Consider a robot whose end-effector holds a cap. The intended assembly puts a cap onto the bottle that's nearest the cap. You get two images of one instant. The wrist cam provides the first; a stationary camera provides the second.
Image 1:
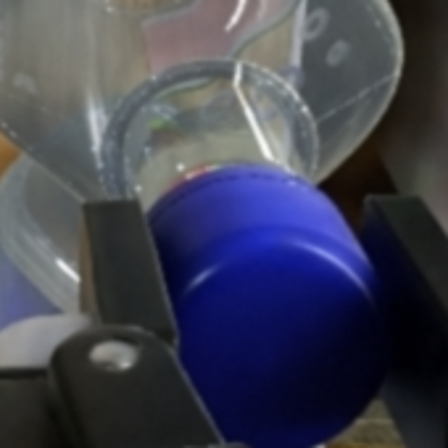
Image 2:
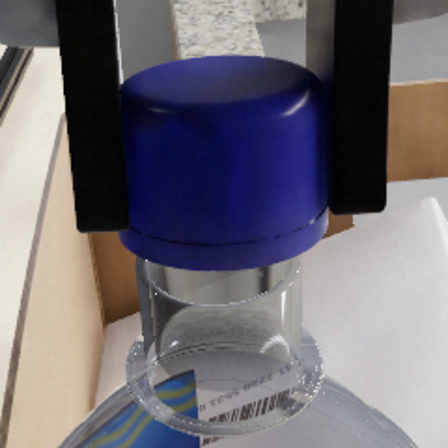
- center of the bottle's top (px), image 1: (226, 233)
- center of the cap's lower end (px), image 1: (238, 274)
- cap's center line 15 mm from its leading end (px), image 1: (260, 327)
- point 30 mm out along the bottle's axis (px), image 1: (262, 376)
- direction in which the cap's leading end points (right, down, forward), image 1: [-0.06, -0.29, 0.96]
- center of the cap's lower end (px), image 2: (221, 225)
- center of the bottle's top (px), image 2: (217, 260)
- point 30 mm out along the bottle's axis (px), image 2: (208, 80)
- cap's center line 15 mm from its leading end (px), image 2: (217, 128)
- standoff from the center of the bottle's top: 0.007 m
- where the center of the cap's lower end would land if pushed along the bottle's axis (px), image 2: (223, 265)
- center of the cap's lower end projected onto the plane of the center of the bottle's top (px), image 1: (231, 243)

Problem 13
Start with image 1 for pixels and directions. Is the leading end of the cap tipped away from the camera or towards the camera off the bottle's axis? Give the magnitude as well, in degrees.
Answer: 9° away

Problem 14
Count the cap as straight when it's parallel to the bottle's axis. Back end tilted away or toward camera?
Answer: toward

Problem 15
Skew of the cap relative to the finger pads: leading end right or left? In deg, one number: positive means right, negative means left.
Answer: 0

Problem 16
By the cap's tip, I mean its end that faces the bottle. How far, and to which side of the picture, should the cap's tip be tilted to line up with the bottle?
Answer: 4° to the right

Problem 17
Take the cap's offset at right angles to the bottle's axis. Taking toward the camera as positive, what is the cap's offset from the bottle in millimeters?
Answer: -2 mm

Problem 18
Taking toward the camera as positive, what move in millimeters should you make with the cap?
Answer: 2 mm

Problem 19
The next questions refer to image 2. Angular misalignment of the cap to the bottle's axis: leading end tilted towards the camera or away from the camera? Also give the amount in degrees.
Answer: 9° towards

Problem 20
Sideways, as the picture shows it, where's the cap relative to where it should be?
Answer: Too far right
